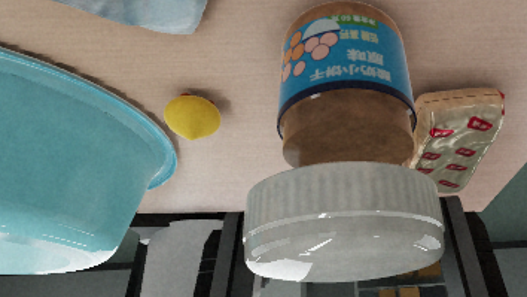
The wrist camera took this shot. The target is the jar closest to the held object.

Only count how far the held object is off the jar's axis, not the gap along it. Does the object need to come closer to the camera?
No.
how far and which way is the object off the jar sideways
3.7 mm left
